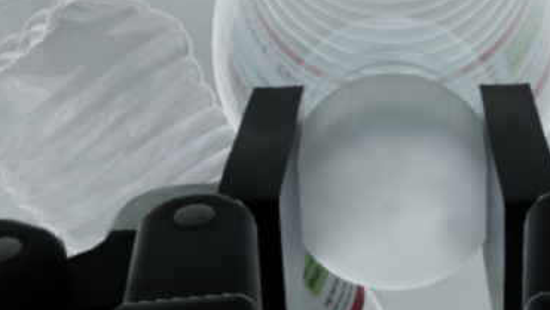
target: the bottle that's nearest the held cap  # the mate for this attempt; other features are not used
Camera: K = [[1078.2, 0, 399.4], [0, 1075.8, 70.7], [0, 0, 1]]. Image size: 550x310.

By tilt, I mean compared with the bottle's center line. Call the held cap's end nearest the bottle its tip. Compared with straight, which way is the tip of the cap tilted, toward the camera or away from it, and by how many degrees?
Away from the camera, 2°

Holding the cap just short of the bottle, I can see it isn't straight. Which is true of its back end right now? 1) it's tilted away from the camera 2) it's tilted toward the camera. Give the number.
2
